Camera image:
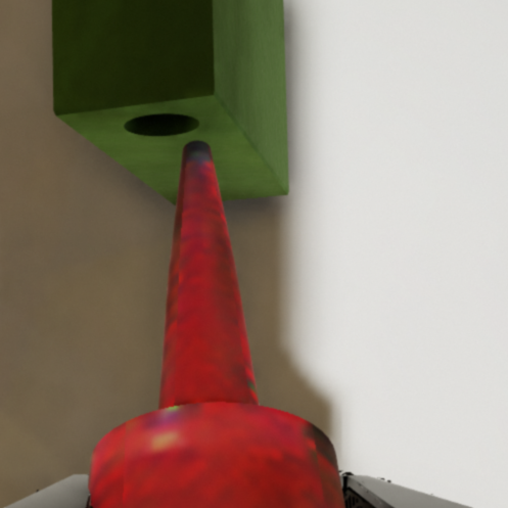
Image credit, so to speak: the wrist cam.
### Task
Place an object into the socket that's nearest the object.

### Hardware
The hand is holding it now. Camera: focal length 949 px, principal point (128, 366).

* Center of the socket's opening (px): (161, 125)
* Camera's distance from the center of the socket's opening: 12.4 cm
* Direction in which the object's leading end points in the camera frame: [0.00, -0.84, 0.54]
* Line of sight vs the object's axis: 44°
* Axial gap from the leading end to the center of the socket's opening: 2.8 mm
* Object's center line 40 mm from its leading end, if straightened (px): (204, 463)
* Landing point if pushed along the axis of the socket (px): (196, 128)
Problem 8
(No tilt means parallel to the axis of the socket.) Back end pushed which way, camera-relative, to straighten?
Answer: Away from the camera.
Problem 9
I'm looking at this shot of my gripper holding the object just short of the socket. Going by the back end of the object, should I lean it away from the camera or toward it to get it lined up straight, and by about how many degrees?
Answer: Away from the camera, 30°
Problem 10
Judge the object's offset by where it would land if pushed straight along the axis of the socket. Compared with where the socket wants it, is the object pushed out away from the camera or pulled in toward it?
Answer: Pushed out
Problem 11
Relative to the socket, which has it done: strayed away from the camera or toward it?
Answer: away
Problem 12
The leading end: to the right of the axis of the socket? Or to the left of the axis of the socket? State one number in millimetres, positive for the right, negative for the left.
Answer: +4.3
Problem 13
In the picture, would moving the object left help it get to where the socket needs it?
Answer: Yes
